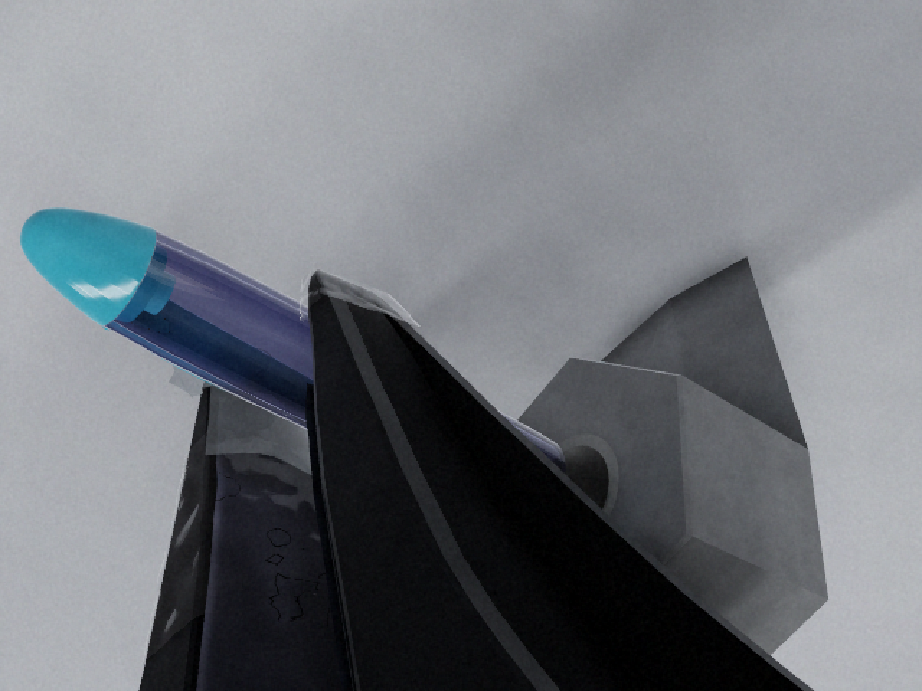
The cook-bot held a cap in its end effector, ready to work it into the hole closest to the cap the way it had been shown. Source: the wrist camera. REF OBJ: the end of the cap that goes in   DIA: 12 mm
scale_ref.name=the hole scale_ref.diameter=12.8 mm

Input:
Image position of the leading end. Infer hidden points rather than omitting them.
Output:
(530, 482)

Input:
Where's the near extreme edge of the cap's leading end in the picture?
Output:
(559, 495)

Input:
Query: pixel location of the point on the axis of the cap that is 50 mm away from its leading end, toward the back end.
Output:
(184, 305)

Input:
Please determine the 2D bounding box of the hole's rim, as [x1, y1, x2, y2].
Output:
[534, 445, 608, 544]

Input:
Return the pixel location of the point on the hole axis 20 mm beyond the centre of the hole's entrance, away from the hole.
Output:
(448, 438)

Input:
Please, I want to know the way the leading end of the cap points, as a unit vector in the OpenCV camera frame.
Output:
[0.73, 0.43, 0.54]

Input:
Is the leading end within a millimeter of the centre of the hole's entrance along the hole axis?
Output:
No

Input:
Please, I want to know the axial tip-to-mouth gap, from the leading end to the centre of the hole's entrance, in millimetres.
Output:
3.3 mm

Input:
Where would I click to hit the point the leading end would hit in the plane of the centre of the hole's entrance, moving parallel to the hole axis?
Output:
(549, 491)

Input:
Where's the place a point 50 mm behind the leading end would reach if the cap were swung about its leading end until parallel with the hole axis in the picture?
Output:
(174, 322)

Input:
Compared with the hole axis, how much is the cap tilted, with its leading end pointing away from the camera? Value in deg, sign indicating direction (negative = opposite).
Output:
0

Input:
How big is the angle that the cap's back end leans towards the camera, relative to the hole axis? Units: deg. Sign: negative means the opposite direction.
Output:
0

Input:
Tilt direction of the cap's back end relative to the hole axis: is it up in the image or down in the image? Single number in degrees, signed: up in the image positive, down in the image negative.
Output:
2

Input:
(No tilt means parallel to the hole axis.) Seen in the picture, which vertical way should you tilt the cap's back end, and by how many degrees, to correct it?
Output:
Down, 2°

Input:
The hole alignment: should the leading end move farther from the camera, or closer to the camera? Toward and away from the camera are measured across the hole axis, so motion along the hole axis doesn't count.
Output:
Closer
